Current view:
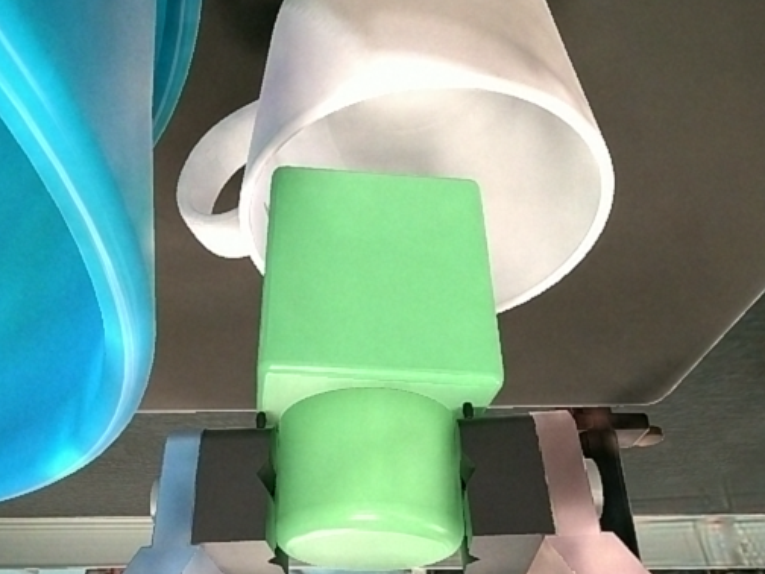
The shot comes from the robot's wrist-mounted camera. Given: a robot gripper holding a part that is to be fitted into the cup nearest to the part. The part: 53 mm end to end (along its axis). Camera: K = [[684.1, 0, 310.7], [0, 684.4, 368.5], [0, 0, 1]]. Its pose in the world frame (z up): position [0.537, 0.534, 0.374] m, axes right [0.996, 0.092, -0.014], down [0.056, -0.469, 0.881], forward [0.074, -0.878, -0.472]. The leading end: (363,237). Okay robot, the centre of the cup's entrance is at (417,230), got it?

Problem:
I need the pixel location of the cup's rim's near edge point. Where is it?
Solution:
(418,87)
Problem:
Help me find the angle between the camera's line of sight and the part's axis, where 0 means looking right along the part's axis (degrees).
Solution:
50 degrees
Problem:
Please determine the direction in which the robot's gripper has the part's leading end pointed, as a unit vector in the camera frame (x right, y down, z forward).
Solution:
[0.03, -0.87, 0.49]
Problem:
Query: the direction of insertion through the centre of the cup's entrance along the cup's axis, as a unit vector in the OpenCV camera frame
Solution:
[0.01, -0.88, 0.47]
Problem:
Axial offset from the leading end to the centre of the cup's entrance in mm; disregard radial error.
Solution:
3.2 mm
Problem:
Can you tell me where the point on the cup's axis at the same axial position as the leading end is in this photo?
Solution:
(418,245)
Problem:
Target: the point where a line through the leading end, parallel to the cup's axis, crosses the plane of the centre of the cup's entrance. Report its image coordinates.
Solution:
(363,222)
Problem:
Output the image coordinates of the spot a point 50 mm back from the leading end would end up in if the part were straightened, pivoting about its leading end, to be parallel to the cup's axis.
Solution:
(371,531)
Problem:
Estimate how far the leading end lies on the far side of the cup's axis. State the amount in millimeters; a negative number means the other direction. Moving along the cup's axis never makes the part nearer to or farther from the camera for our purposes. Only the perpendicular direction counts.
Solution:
-3.2
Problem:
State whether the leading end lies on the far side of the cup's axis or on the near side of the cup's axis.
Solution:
near side
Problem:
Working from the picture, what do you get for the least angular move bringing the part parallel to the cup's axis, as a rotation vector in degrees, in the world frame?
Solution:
[1, 1, 0]
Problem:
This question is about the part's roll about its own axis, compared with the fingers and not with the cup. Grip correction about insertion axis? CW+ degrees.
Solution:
-11°
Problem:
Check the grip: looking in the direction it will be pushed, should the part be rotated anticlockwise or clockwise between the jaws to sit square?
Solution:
It should be rotated anticlockwise between the jaws.
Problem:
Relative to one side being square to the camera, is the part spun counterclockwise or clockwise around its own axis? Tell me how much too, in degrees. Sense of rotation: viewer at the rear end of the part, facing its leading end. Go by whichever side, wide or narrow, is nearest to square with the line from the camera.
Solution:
clockwise, 8 degrees
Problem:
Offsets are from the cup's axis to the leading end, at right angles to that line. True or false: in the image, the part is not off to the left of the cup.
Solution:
False
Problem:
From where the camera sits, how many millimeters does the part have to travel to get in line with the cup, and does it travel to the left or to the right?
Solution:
9.2 mm, to the right
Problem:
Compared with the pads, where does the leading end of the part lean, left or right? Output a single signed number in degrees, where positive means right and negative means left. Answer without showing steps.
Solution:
2
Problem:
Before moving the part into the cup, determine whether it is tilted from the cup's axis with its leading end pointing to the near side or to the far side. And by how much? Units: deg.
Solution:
far side, 1 degree
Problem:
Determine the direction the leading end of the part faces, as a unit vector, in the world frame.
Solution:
[0.01, -0.01, -1.00]
